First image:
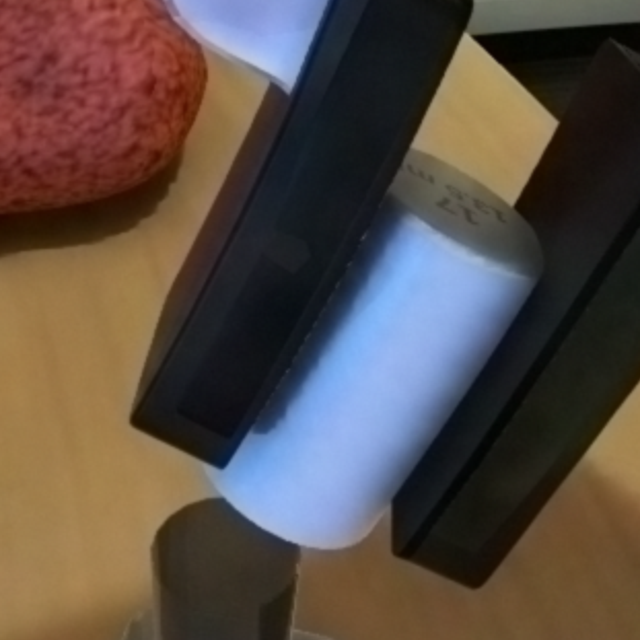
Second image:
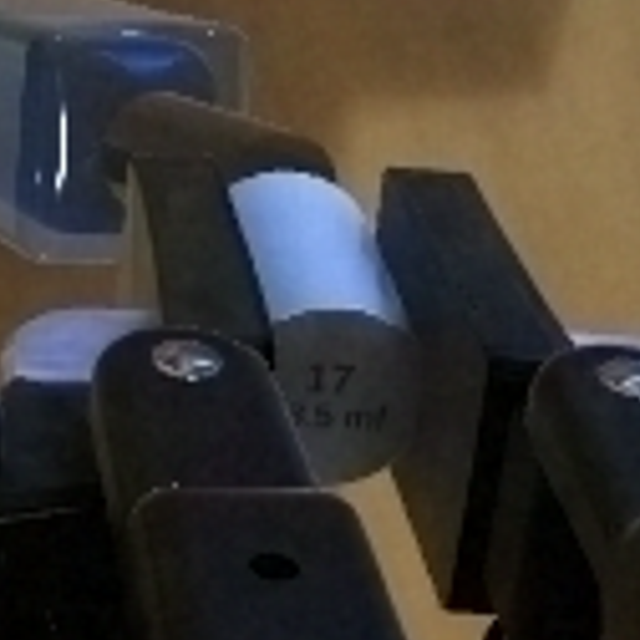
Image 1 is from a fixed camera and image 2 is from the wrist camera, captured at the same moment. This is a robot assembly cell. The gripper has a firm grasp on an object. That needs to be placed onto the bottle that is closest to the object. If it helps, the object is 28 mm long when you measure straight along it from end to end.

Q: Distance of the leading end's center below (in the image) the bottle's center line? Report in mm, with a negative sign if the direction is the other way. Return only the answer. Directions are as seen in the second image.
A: 5.1

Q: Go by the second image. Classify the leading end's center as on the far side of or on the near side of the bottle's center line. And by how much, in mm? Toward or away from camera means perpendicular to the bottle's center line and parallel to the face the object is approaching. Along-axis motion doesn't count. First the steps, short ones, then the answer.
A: The second image: leading end at (278, 256), bottle at (281, 198)
The first image: leading end at (287, 472), bottle at (225, 551)
Let g be the gap along the axis, d the offset away from the second image's camera, and s the offset downward in the second image
s ≈ 5.1 mm
In the second image it looks 1.7 mm out along the axis: 0.58 g + 0.82 d - 0.02 s = 1.7
In the first image it looks 5.0 mm across the axis (right is positive): -0.84 d + 0.54 s = 5.0
Solving: g = 6.9 mm, d = -2.7 mm
Answer: Near side, 2.7 mm

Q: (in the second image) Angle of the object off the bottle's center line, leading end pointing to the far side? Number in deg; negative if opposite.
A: 18

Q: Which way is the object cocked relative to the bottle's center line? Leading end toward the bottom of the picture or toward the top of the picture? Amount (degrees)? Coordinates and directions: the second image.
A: Up, 19°

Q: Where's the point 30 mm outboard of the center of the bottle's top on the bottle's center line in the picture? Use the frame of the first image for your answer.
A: (228, 267)

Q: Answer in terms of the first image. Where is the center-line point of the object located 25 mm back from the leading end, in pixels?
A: (438, 227)

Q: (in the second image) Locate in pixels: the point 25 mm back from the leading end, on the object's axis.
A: (322, 385)

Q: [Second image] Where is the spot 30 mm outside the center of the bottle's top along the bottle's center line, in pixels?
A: (480, 275)

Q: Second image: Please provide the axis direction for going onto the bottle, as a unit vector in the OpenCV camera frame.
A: [-0.38, -0.21, 0.90]

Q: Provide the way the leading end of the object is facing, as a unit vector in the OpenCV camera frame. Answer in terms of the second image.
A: [0.03, -0.39, 0.92]

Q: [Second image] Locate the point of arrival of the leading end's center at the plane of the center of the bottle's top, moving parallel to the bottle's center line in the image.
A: (238, 239)

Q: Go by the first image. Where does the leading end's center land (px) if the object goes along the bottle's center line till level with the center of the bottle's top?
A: (283, 527)

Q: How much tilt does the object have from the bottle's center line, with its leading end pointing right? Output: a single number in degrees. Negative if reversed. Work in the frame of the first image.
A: -25
